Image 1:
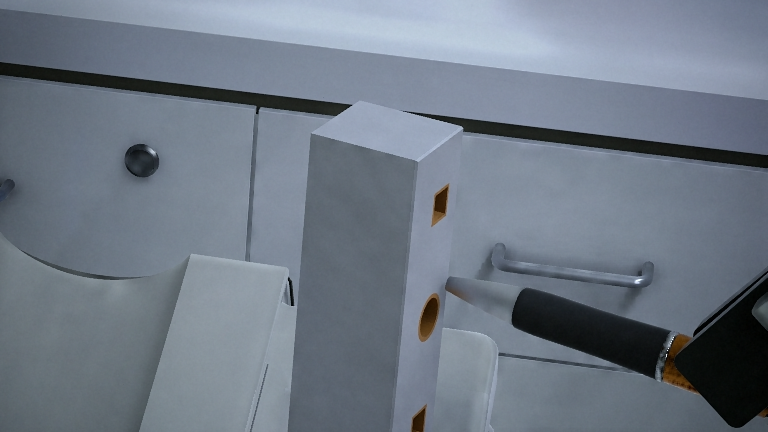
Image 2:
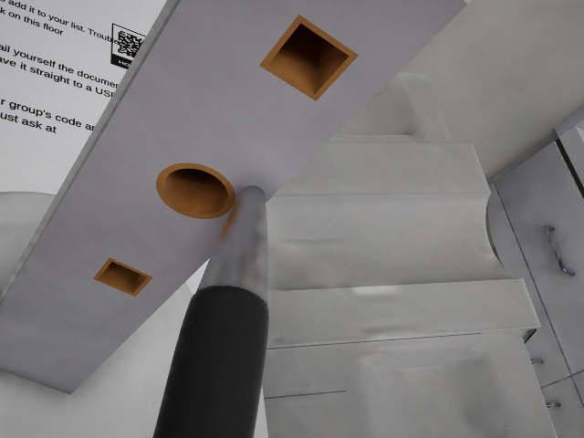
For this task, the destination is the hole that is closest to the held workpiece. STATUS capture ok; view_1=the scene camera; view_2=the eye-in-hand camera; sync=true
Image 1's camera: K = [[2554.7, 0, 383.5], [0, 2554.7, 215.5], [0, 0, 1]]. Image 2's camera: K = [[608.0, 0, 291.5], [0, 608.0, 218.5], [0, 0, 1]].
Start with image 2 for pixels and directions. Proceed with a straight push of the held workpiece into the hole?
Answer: No. Tilt the held workpiece's back end 4.5° closer to the camera, pivoting on its leading end. Move the held workpiece 8 mm left and 4 mm farther from the camera. Then guide it straight in.
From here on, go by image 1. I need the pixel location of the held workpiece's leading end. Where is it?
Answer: (448, 283)
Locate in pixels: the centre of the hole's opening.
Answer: (428, 317)
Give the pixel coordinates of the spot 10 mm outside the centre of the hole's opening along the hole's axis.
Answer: (467, 328)
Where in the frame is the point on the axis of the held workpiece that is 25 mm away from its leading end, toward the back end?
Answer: (546, 315)
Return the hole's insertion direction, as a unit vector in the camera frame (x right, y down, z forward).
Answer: [-0.90, -0.24, 0.37]
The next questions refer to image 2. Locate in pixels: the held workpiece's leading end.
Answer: (253, 193)
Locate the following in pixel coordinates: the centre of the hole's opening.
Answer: (195, 192)
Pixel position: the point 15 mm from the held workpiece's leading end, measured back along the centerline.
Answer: (235, 283)
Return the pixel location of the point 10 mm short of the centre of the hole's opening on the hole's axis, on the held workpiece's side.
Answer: (180, 244)
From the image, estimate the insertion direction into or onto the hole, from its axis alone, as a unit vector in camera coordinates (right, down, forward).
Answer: [0.11, -0.74, 0.66]
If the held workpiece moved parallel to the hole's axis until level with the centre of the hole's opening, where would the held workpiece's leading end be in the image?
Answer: (255, 186)
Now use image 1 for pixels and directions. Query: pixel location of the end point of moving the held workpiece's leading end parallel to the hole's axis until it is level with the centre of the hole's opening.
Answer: (442, 281)
